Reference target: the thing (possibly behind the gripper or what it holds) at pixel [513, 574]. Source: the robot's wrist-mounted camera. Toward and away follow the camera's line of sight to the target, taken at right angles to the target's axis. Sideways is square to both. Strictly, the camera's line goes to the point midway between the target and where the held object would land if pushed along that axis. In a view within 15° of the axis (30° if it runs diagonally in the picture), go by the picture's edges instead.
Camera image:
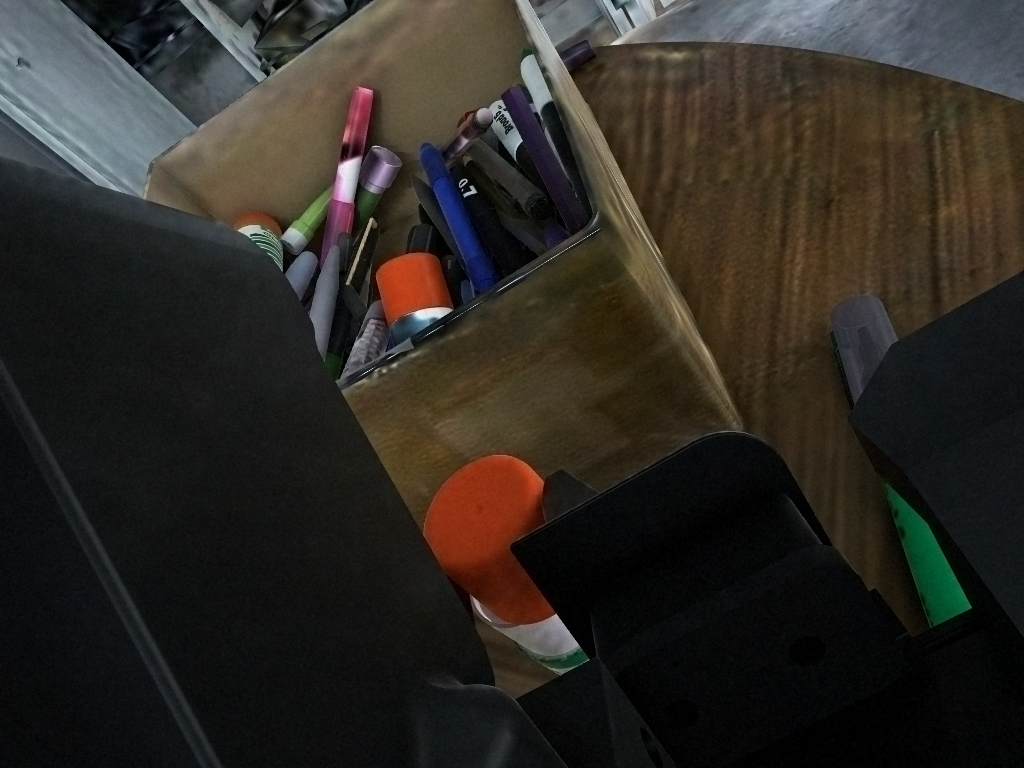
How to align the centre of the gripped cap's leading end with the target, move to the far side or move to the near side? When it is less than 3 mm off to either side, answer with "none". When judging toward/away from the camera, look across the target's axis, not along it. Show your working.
Leading end at [535, 565], target at [513, 574]
Gap along the axis ≈ 3.2 mm
Pushed straight on, it lands at [542, 570]
Its miss has a component of 22.0 px to the near side
Scale that way ≈ 3.82 px/mm
Offset = 22.0 / 3.82 = 5.8 mm
Answer: Far side
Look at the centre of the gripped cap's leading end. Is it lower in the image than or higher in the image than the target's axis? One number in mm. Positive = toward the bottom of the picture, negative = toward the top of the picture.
-4.3
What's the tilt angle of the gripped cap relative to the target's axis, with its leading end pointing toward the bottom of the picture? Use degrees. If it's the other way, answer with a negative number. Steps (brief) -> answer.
Leading end at [535, 565]
20 mm back along its center line: [485, 517]
If it were straight, that would be at [483, 526]
The difference has a component of 8.1 px toward the top of the picture
At about 5.34 px/mm, that's 8.1 / 5.34 = 1.5 mm
Its rear end leans asin(1.5 / 20) = 4° that way, so its leading end points toward the bottom of the picture
Answer: 4
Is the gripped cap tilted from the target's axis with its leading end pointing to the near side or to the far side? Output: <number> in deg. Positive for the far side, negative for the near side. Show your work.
Leading end at [535, 565]
20 mm back along its center line: [485, 517]
If it were straight, that would be at [483, 526]
The difference has a component of 3.6 px to the far side
At about 3.94 px/mm, that's 3.6 / 3.94 = 0.9 mm
Its rear end leans asin(0.9 / 20) = 3° that way, so its leading end points to the near side
Answer: -3
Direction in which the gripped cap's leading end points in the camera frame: [0.49, 0.59, 0.64]
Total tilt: 5°
